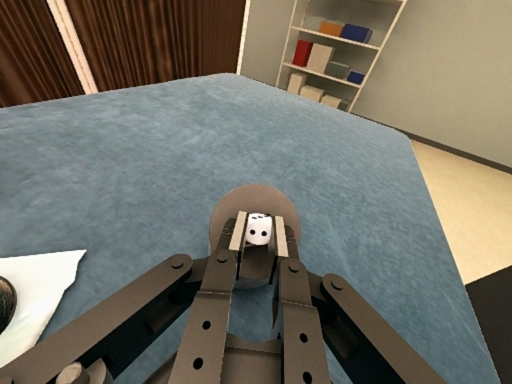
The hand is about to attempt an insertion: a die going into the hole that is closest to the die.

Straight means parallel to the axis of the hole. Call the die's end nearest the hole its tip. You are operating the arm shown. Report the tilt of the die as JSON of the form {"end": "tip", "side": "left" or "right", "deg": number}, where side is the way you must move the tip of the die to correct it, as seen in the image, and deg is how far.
{"end": "tip", "side": "left", "deg": 14}
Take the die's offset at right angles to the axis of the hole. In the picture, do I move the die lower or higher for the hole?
Move it lower in the picture.
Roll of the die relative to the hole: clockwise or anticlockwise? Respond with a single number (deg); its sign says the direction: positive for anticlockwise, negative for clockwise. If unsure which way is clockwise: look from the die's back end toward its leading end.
-11
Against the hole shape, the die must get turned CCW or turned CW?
CCW
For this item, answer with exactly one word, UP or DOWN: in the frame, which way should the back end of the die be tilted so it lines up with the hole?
UP
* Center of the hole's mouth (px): x=257, y=229
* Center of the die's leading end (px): x=258, y=224
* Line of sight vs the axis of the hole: 13°
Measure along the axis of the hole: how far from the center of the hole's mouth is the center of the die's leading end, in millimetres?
Can't tell exactly when looking along the axis: about 0 to 10 mm. A side view would settle it.
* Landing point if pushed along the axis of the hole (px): x=257, y=224
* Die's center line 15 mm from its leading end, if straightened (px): x=264, y=225
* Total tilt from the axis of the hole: 22°
